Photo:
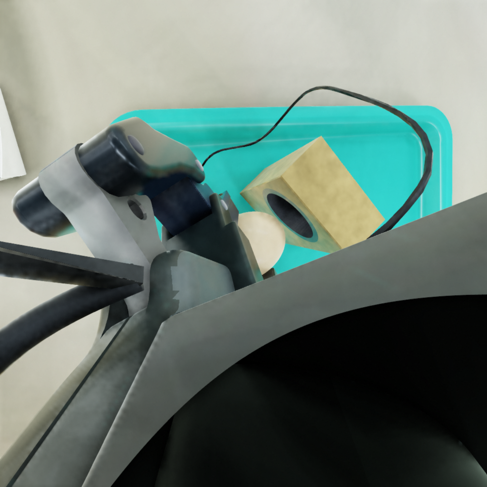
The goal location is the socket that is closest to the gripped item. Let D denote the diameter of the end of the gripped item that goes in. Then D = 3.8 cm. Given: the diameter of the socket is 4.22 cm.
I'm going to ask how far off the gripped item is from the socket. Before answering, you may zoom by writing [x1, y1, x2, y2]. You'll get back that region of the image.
[210, 140, 340, 270]
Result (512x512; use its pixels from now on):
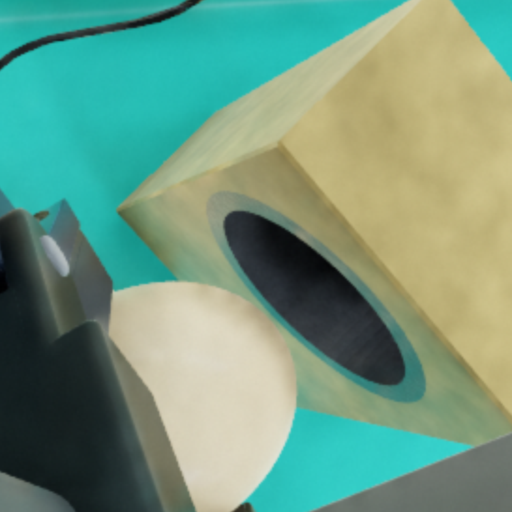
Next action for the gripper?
Swing the gripped item's back end 14.4° right and 2.7° to the near side, pivoting on its leading end. Move the gripped item 8.7 mm to the far side. Then push it straight in.
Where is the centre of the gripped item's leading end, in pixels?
(280, 336)
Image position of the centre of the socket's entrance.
(311, 300)
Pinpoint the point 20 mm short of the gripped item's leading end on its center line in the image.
(177, 397)
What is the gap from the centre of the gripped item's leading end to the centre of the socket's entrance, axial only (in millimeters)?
10.8 mm
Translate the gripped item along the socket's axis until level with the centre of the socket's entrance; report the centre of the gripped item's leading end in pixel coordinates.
(324, 291)
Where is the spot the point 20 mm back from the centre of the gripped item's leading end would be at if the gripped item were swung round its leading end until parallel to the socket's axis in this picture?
(196, 421)
